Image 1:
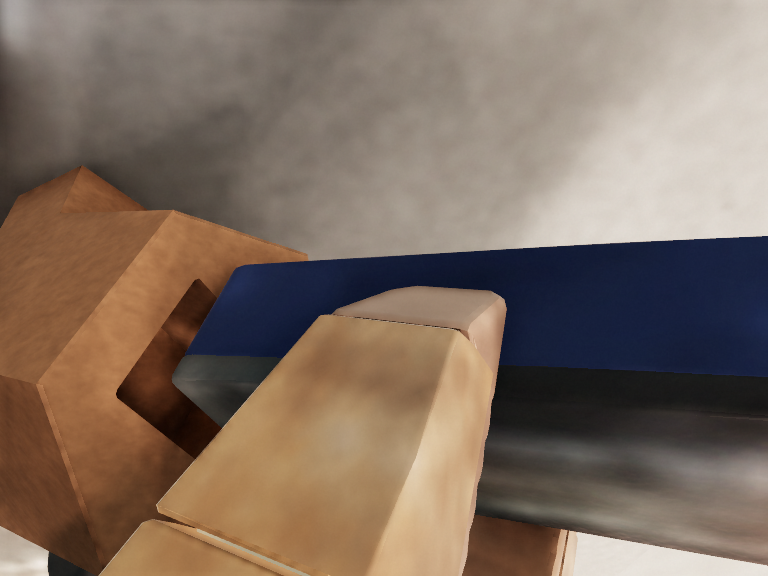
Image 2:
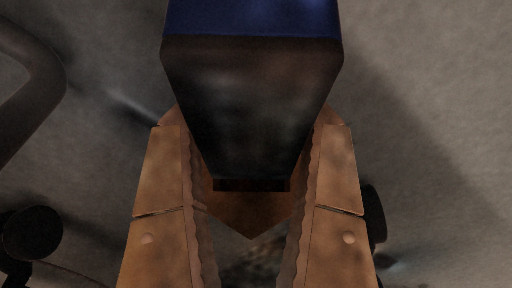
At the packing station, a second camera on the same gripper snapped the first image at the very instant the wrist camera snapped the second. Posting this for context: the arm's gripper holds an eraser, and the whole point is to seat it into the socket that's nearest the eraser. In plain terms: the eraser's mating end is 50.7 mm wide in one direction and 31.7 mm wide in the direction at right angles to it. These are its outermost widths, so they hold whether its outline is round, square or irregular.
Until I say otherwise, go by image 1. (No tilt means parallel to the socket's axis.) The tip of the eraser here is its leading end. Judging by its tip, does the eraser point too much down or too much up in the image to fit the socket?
down
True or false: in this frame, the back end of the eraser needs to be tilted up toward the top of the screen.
False
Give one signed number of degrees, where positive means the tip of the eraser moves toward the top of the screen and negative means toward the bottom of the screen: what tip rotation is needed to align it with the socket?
5
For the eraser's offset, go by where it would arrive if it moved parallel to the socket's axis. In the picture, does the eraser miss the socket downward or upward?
It misses upward in the picture.
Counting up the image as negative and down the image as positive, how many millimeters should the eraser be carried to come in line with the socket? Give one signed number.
+5.0 mm
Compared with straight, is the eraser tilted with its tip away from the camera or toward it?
It's tilted with its tip toward the camera.
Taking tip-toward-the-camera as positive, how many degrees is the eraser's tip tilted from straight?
3 degrees
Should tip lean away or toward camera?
away
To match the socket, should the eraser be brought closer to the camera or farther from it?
Closer
